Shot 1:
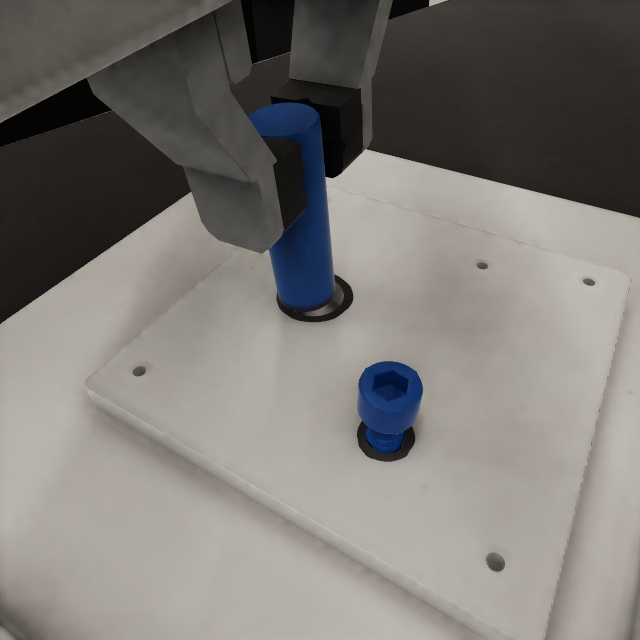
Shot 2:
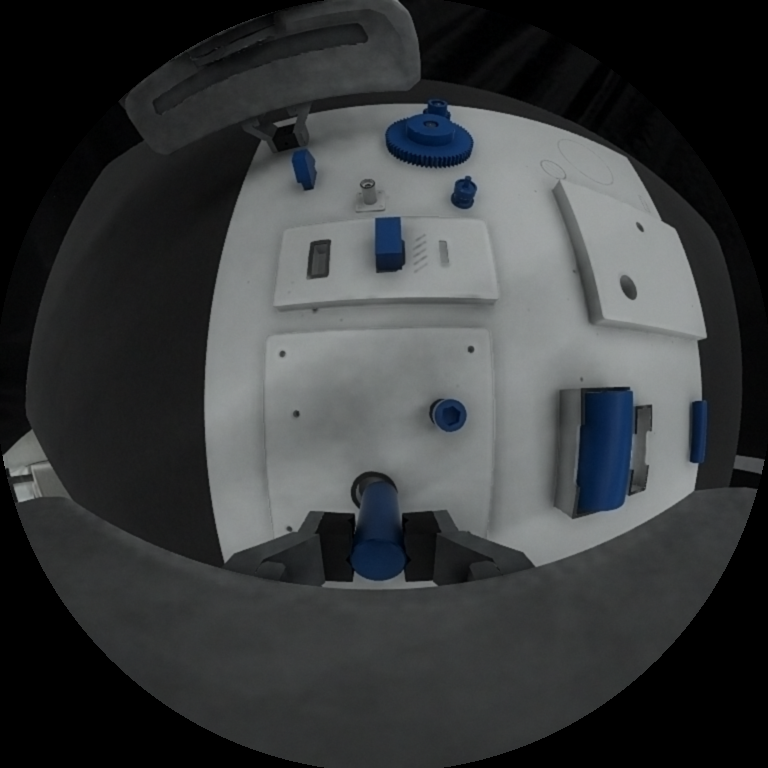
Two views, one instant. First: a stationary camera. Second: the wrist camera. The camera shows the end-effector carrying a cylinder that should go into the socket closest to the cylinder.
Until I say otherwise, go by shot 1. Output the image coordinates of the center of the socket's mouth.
(313,295)
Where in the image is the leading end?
(306,292)
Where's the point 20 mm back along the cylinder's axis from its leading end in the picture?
(299,235)
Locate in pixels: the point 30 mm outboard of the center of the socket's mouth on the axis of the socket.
(310,204)
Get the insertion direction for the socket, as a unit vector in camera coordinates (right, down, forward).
[0.02, 0.71, 0.71]
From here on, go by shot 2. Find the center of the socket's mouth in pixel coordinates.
(374,493)
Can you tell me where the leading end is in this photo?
(380,497)
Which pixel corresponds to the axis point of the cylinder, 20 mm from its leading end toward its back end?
(379,516)
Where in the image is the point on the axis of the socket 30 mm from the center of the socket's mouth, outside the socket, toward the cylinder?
(365,520)
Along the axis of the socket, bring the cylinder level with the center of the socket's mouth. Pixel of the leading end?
(380,494)
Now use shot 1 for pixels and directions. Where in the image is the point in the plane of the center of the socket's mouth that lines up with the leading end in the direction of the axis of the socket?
(307,301)
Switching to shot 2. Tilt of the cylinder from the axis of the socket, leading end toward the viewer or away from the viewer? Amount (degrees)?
1° toward
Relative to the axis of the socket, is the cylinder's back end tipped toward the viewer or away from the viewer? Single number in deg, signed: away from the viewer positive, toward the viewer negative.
1
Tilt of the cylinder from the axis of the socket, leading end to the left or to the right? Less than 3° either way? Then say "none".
left
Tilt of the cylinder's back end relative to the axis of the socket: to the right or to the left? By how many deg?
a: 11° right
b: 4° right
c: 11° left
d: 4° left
b
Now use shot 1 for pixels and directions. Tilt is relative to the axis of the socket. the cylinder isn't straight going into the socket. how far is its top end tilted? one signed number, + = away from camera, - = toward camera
-2°
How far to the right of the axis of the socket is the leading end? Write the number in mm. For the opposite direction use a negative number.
-2
